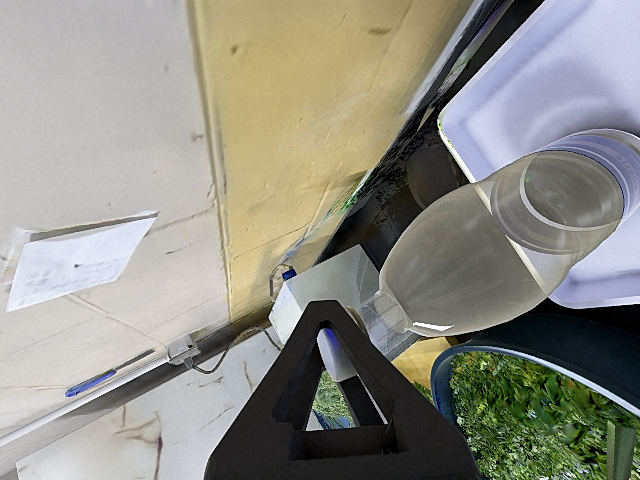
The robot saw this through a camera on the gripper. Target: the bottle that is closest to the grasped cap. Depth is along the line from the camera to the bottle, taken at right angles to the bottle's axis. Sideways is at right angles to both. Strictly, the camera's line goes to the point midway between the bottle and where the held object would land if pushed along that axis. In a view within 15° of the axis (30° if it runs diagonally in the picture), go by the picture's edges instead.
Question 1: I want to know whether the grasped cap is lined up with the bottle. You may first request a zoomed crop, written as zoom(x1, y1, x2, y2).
zoom(280, 250, 440, 410)
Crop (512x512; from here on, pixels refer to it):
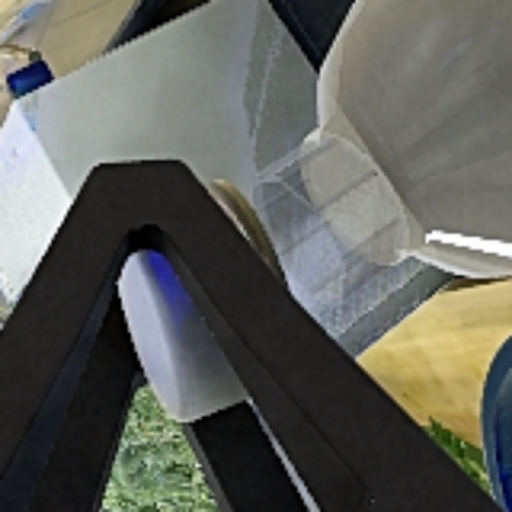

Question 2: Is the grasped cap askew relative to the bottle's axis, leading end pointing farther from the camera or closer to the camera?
Closer

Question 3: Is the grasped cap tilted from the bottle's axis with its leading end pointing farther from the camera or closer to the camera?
Closer

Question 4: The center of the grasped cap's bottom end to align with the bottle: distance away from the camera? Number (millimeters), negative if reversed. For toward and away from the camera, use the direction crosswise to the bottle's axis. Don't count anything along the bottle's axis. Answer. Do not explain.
12

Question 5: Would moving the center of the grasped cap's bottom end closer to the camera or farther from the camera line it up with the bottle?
Farther
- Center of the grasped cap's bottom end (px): (251, 283)
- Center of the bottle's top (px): (293, 237)
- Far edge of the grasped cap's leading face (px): (228, 301)
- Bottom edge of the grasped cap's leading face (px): (293, 393)
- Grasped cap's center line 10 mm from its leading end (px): (192, 304)
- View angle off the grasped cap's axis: 73°
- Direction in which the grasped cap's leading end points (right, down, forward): [0.94, -0.22, 0.26]
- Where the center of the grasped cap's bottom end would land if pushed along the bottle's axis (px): (328, 229)
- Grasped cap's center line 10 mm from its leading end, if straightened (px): (201, 318)
